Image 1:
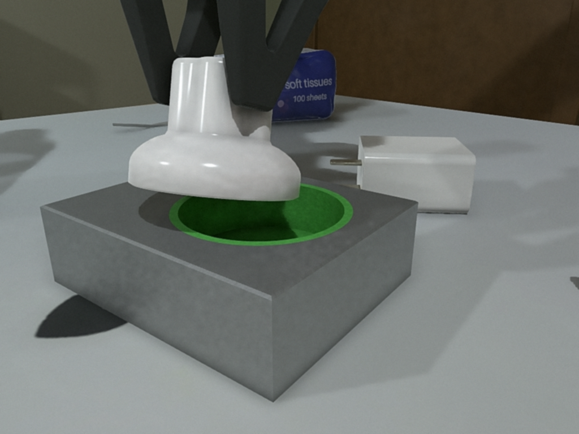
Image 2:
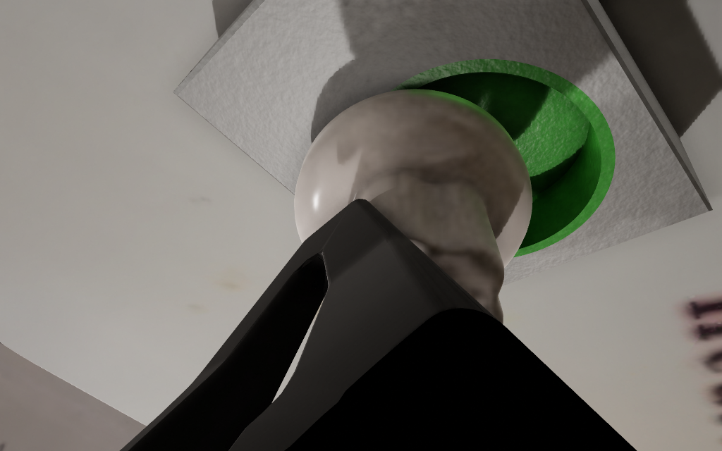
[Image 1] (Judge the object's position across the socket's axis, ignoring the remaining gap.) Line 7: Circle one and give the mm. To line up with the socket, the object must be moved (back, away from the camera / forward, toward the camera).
Back, away from the camera, 3.2 mm
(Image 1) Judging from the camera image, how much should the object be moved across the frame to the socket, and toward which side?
13.9 mm toward the right
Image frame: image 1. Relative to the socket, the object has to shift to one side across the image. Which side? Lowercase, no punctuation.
right
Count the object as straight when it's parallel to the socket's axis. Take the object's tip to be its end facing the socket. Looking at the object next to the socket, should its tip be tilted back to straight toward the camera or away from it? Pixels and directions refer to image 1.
Its tip should be tilted back away from the camera.
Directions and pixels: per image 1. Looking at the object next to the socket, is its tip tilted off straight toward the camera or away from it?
Its tip is tilted off toward the camera.
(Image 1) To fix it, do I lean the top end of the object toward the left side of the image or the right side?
Left side
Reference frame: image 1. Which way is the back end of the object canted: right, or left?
It's canted right.
